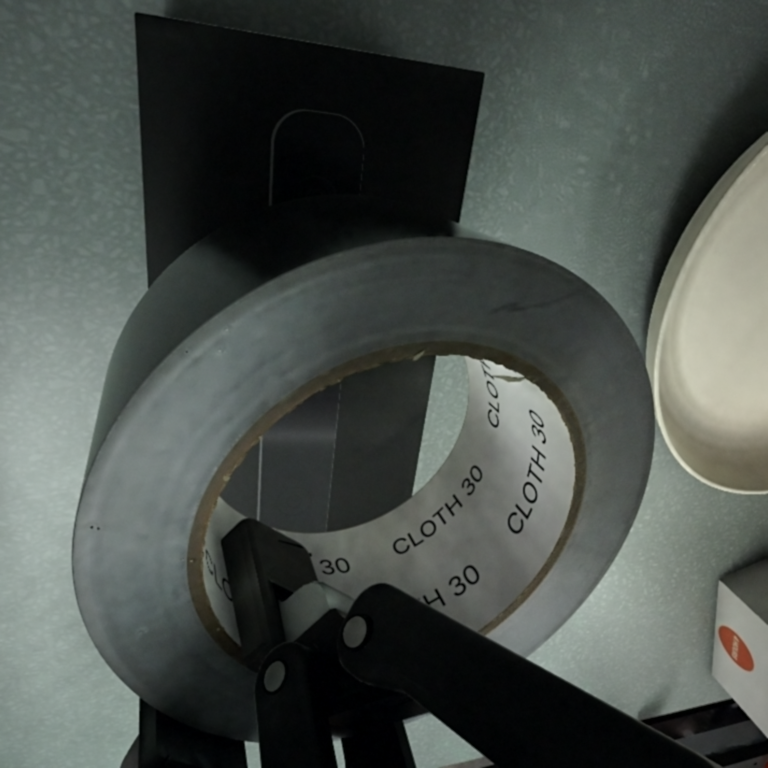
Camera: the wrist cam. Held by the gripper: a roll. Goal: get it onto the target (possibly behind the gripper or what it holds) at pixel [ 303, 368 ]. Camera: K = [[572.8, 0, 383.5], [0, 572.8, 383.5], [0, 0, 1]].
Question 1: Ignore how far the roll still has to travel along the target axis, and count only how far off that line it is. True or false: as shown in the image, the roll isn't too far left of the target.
True

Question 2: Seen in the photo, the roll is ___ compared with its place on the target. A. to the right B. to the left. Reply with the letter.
A

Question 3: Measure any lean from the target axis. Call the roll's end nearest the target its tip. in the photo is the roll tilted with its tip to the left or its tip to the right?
left

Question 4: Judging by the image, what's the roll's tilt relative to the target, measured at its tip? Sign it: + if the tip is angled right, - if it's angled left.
-3.9°

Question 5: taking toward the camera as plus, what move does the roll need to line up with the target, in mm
-7.4 mm
